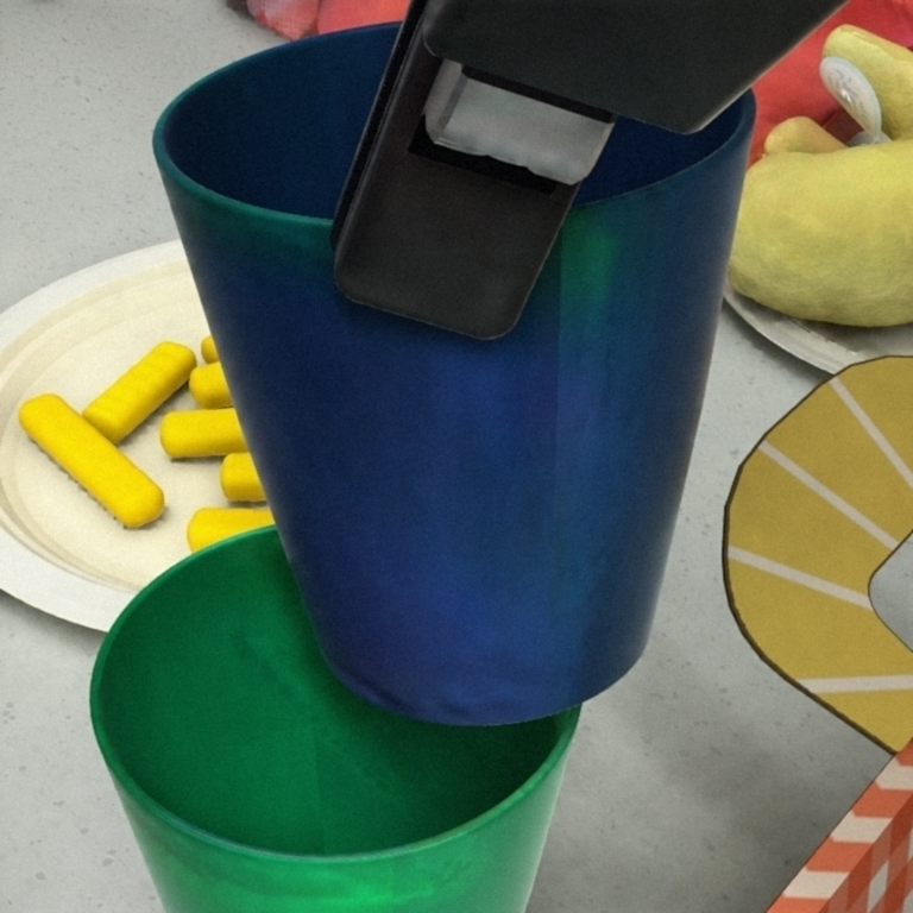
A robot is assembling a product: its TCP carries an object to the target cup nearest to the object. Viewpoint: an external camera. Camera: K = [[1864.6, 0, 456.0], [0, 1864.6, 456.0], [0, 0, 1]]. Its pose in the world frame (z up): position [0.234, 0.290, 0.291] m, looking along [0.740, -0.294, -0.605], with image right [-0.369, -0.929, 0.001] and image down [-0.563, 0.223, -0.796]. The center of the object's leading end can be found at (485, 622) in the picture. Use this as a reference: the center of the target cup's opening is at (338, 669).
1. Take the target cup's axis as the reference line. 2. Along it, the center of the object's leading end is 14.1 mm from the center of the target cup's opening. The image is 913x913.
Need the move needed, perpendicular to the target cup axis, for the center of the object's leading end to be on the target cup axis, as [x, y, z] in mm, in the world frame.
[12.6, 20.1, 0.0]
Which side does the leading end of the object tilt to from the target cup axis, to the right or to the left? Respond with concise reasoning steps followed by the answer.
Leading end at (485, 622)
30 mm back along its center line: (474, 453)
If it were straight, that would be at (487, 467)
The difference has a component of 11.5 px to the left
At about 6.91 px/mm, that's 11.5 / 6.91 = 1.7 mm
Its rear end leans asin(1.7 / 30) = 3° that way, so its leading end points to the right
=> Right
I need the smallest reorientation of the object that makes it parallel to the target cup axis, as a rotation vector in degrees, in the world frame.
[1, -8, 0]
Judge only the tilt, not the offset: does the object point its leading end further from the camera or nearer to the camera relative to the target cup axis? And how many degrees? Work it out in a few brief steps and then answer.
Leading end at (485, 622)
30 mm back along its center line: (474, 453)
If it were straight, that would be at (487, 467)
The difference has a component of 15.1 px further from the camera
At about 4.21 px/mm, that's 15.1 / 4.21 = 3.6 mm
Its rear end leans asin(3.6 / 30) = 7° that way, so its leading end points nearer to the camera
=> Nearer, 7°
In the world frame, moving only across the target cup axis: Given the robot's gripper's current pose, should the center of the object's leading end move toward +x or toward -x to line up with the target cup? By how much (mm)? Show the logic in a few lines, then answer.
Move to the right ≈ -23.2 mm, along [-0.34, -0.94, 0.00]
Move further from the camera ≈ 5.0 mm, along [0.94, -0.34, 0.00]
x: -23.2 × -0.34 + 5.0 × 0.94 = 12.6 mm
=> +x, 12.6 mm
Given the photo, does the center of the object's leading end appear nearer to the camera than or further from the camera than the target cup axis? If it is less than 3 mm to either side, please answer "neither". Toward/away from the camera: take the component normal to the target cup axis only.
Nearer
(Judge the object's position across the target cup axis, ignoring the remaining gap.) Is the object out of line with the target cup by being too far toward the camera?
Yes
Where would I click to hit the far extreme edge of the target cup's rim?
(341, 519)
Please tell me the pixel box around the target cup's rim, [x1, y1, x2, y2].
[99, 520, 574, 853]
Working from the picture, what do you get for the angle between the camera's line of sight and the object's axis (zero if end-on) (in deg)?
54°
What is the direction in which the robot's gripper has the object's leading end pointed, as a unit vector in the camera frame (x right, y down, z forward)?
[0.06, 0.86, 0.51]
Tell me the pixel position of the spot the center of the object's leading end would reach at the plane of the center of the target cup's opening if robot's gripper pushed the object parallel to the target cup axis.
(484, 688)
